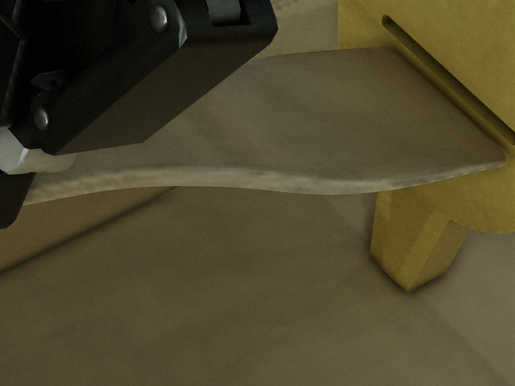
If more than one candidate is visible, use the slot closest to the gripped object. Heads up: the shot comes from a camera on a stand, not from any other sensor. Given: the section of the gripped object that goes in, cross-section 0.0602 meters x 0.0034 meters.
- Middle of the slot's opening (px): [447, 78]
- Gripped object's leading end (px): [448, 103]
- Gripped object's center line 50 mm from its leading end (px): [330, 122]
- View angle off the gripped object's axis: 43°
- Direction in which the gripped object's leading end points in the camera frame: [0.76, -0.14, 0.64]
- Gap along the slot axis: 1.6 mm
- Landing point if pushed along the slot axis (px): [452, 101]

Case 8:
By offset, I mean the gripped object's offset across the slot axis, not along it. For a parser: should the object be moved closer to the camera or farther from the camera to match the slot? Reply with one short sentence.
It should be moved closer to the camera.

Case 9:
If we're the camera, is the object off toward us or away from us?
away from us

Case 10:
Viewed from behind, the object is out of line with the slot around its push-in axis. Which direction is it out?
Counterclockwise

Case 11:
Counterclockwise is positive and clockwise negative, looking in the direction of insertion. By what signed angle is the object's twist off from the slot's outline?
+3°

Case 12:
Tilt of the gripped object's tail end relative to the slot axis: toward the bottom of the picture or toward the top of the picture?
Up

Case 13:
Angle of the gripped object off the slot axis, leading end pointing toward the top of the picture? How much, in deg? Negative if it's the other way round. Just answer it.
-12

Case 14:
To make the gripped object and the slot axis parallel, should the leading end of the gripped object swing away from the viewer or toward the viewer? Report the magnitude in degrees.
Toward, 11°
